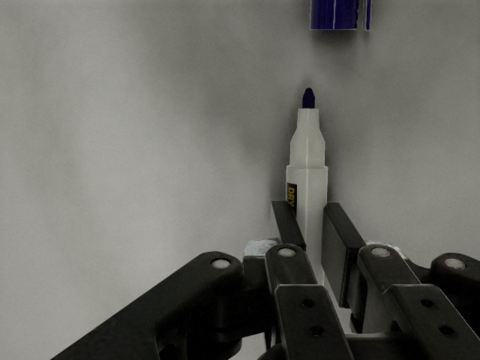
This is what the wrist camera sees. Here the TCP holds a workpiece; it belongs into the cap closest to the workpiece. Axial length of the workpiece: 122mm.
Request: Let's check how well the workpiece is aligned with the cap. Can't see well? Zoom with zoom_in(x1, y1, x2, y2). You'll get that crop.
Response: zoom_in(220, 10, 400, 190)
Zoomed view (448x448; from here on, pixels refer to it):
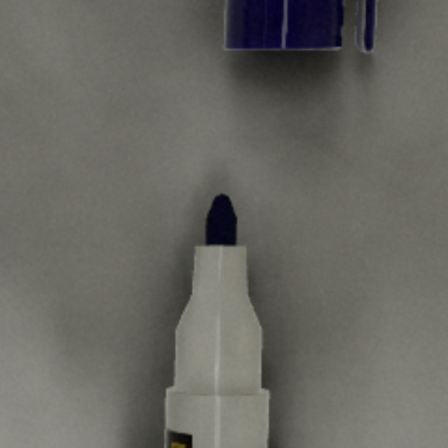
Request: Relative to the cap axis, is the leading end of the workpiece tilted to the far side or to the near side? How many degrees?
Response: 10° to the far side
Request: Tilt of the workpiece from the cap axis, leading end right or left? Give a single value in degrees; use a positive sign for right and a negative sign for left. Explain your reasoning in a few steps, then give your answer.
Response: Leading end at (222, 193)
30 mm back along its center line: (217, 400)
If it were straight, that would be at (215, 392)
The difference has a component of 2.9 px right
At about 6.74 px/mm, that's 2.9 / 6.74 = 0.4 mm
Its back end leans asin(0.4 / 30) = 1° that way, so its leading end points left
Answer: -1
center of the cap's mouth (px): (282, 49)
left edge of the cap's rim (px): (232, 50)
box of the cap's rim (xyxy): [232, 49, 332, 50]
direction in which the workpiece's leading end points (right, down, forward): [0.00, -0.99, -0.15]
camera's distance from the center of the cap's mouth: 16.5 cm
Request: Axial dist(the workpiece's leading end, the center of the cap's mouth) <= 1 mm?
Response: no
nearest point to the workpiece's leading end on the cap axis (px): (274, 195)
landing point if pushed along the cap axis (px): (227, 50)
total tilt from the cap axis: 10°
